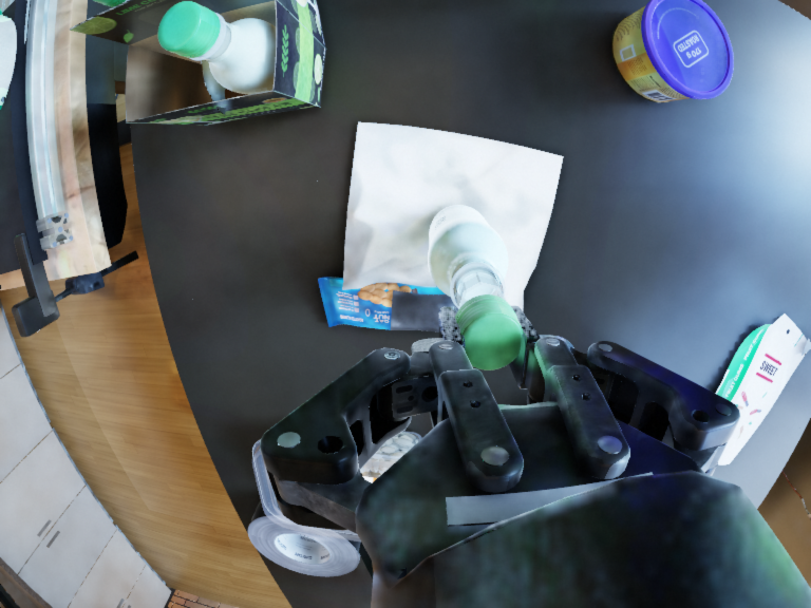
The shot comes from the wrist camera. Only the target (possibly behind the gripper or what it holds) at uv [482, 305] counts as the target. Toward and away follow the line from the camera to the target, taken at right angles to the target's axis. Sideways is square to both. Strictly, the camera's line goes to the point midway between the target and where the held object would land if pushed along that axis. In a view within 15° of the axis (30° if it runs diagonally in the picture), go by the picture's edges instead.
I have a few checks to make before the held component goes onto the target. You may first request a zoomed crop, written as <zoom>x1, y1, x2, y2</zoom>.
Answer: <zoom>430, 240, 560, 370</zoom>
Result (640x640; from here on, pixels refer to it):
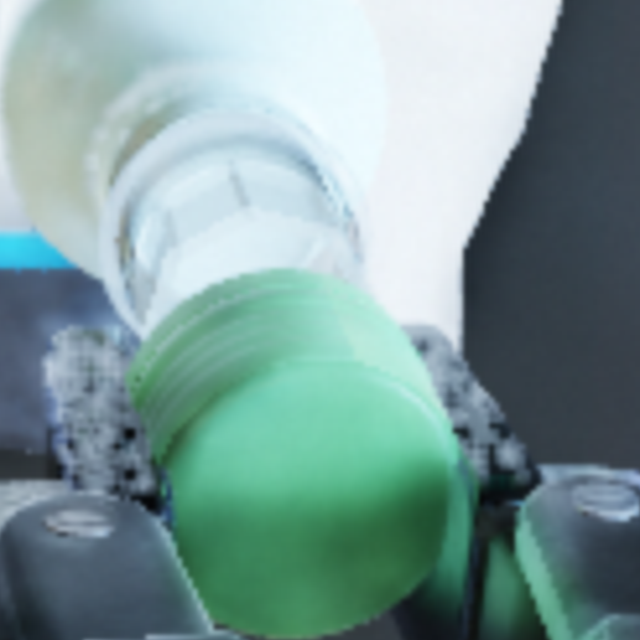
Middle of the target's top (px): [260, 319]
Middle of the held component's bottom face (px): [271, 408]
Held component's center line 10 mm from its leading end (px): [292, 464]
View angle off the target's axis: 23°
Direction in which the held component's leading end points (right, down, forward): [0.01, -0.40, 0.92]
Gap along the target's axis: 6 mm
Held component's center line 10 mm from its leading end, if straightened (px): [286, 460]
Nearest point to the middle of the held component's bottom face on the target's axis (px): [269, 347]
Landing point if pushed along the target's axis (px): [262, 379]
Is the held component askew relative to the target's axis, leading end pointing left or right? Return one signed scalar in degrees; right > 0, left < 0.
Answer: -2
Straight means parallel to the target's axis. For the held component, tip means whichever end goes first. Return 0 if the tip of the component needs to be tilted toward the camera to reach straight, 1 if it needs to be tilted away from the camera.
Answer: 1
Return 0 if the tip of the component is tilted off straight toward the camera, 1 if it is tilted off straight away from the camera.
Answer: 0
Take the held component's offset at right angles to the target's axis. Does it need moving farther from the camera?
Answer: No.
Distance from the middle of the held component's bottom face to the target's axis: 6 mm
